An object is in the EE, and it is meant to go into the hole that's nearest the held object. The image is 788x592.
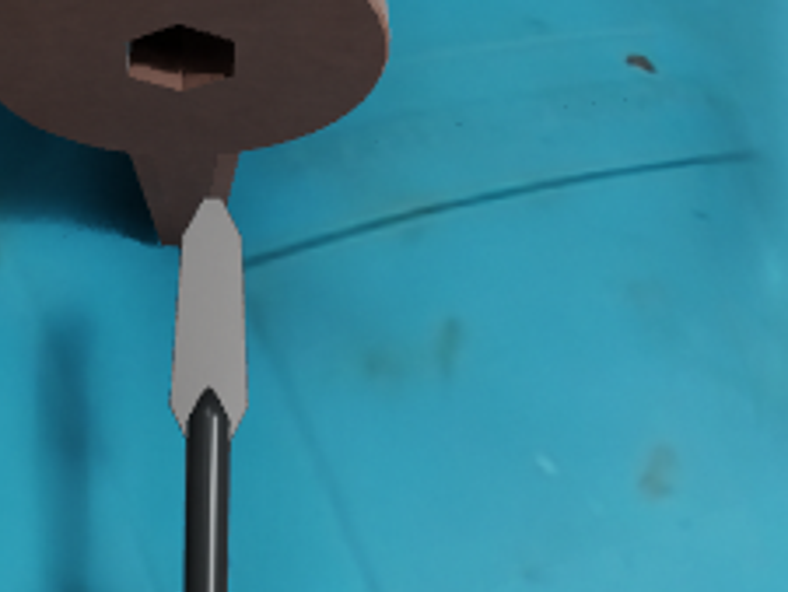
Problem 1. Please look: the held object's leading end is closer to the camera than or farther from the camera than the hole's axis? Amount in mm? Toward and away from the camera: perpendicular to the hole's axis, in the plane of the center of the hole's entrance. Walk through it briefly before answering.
Leading end at (212,199), hole at (180,59)
Gap along the axis ≈ 12.6 mm
Pushed straight in, it lands at (213,62)
Its miss has a component of 3.2 px farther from the camera
Scale that way ≈ 7.76 px/mm
Offset = 3.2 / 7.76 = 0.4 mm
Final answer: Farther, 0.4 mm
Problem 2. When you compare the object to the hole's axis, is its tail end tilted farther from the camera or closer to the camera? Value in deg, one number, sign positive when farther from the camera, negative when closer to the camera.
8
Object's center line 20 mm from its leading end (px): (207,479)
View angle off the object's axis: 69°
